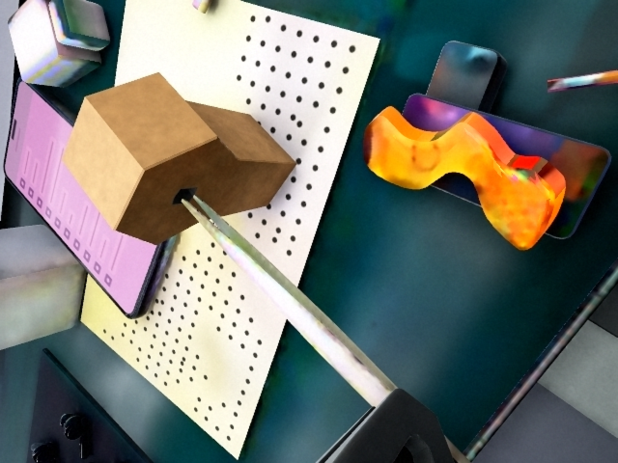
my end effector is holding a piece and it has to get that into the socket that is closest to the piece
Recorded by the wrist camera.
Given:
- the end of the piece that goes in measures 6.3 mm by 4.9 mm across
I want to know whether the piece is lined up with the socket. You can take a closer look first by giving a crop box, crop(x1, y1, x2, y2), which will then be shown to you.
crop(140, 170, 240, 270)
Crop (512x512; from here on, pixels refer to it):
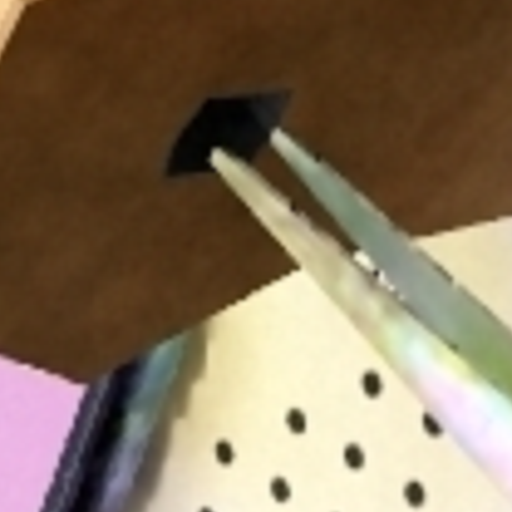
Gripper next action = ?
Tilt the piece's rear end 4.5° left and 6.5° towards the camera, pivoting on its leading end. Twist it 4.9° clockwise, as seen from its rear end. Then guide it straight in.
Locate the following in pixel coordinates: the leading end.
[245, 141]
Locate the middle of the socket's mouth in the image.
[226, 134]
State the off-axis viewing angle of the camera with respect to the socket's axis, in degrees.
59.8
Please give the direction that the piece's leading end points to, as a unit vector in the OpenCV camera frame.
[-0.71, -0.69, 0.17]
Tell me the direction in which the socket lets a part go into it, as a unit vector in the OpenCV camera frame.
[-0.64, -0.71, 0.29]
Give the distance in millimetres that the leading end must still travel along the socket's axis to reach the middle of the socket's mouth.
1.5 mm
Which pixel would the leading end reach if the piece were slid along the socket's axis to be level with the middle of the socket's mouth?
[232, 126]
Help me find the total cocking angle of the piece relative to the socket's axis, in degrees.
7.9
